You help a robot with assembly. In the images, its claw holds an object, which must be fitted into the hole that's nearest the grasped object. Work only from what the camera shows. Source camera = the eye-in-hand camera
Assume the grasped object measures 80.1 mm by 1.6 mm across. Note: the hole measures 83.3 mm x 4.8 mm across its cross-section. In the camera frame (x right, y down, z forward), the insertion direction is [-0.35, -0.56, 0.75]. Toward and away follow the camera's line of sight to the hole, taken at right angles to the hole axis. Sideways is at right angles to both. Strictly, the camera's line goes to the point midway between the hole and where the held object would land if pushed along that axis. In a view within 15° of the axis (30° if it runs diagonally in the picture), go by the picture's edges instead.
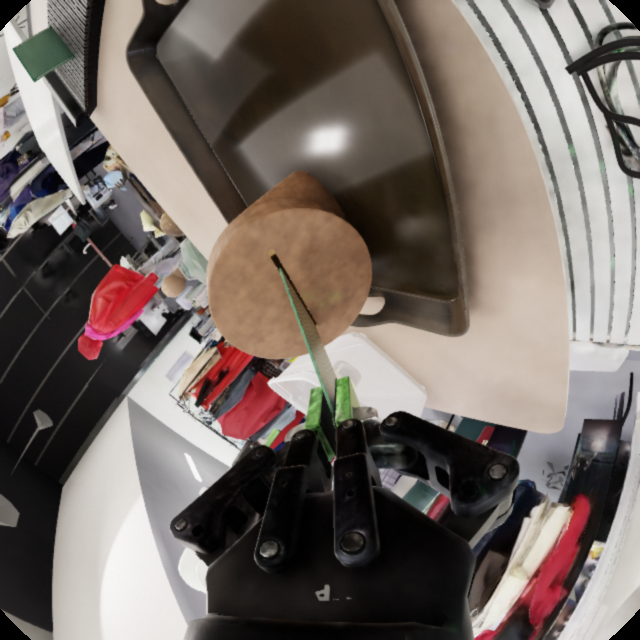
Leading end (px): (299, 300)
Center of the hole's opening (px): (295, 293)
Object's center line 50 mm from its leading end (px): (317, 347)
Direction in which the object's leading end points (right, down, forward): [-0.31, -0.72, 0.62]
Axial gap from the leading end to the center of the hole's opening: 7.0 mm
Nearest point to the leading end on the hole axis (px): (298, 297)
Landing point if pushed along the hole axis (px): (296, 296)

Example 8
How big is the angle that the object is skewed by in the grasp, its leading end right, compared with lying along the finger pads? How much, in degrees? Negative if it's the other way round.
-10

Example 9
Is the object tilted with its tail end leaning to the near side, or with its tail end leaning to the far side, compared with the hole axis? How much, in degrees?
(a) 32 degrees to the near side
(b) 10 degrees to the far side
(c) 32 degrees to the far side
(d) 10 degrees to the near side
b

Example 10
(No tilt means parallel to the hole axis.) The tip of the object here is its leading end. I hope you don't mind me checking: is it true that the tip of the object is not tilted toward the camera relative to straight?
No

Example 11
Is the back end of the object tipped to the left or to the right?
left

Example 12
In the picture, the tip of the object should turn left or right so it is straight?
left

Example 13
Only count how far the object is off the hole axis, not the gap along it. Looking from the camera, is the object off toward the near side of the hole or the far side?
Far side

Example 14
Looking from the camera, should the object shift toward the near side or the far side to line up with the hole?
Near side
